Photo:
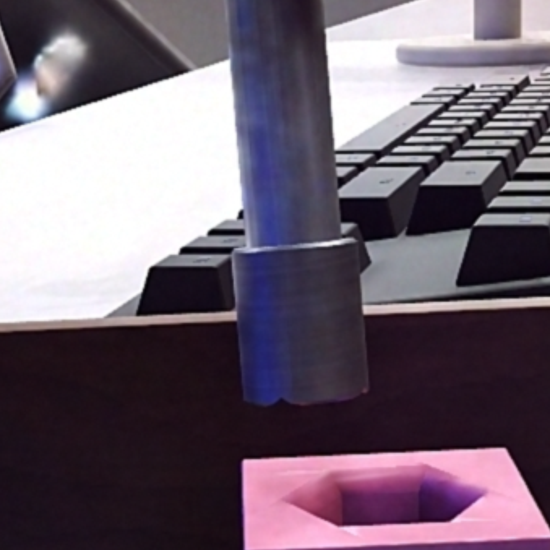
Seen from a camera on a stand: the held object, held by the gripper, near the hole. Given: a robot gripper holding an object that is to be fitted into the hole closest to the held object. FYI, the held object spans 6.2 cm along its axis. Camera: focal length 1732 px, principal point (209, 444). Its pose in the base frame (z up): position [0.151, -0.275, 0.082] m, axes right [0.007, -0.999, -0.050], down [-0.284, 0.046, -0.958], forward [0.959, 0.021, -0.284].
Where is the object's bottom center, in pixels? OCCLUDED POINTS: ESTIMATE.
(306, 397)

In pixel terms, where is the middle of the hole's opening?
(385, 494)

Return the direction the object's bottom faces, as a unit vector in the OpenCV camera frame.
[0.09, 0.99, 0.14]

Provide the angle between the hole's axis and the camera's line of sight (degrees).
72°

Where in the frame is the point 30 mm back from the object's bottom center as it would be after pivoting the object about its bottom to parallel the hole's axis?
(294, 61)

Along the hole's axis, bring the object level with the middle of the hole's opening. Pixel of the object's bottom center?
(309, 487)

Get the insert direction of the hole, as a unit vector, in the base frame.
[0.00, 0.00, -1.00]

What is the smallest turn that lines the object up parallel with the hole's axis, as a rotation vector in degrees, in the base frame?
[2, -9, 0]

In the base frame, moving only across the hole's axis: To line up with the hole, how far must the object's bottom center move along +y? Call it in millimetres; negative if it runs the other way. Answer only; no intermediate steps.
-7

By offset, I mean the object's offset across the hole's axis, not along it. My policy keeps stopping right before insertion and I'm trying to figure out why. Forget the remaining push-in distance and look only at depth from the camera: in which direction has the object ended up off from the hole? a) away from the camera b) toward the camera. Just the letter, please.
a

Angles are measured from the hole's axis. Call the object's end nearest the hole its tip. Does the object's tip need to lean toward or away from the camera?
It needs to lean away from the camera.
